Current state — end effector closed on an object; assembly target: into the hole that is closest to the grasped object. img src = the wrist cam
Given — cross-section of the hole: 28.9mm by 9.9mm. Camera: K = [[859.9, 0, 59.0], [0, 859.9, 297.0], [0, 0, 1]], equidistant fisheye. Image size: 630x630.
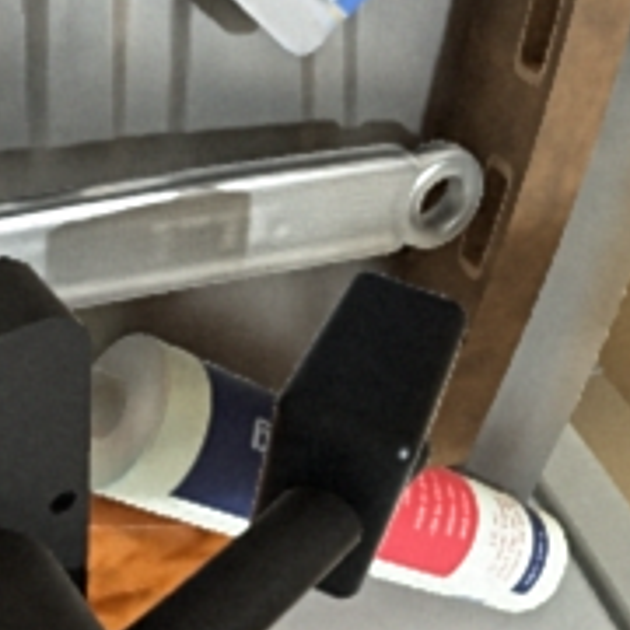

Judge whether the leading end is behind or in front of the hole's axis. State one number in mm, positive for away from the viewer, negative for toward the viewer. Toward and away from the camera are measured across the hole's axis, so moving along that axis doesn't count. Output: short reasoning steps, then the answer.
Leading end at (474, 188), hole at (484, 217)
Gap along the axis ≈ 1.9 mm
Pushed straight in, it lands at (479, 188)
Its miss has a component of 3.6 px away from the viewer
Scale that way ≈ 2.22 px/mm
Offset = 3.6 / 2.22 = 1.6 mm
Final answer: +1.6
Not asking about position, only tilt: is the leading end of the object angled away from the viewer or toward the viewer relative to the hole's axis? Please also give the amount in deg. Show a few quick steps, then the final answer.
If it were straight, the object would be seen about 52° from end-on
It's seen about 50° from end-on
Its back end leans 52 - 50 = 2° toward the viewer, so its leading end points away from the viewer
Final answer: away, 2°
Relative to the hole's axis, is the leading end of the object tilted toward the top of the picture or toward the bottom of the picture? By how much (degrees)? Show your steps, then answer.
Leading end at (474, 188)
50 mm back along its center line: (320, 212)
If it were straight, that would be at (315, 189)
The difference has a component of 23.6 px toward the bottom of the picture
At about 4.09 px/mm, that's 23.6 / 4.09 = 5.8 mm
Its back end leans asin(5.8 / 50) = 7° that way, so its leading end points toward the top of the picture
Final answer: up, 7°
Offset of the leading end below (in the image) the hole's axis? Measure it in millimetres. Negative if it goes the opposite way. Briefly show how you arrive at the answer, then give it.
Leading end at (474, 188), hole at (484, 217)
Gap along the axis ≈ 1.9 mm
Pushed straight in, it lands at (479, 188)
Its miss has a component of 28.8 px toward the top of the picture
Scale that way ≈ 3.7 px/mm
Offset = 28.8 / 3.7 = 7.8 mm
Final answer: -7.8
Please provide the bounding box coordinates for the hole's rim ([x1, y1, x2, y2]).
[462, 166, 507, 267]
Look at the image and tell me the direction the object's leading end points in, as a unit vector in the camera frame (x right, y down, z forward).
[0.97, -0.17, 0.19]
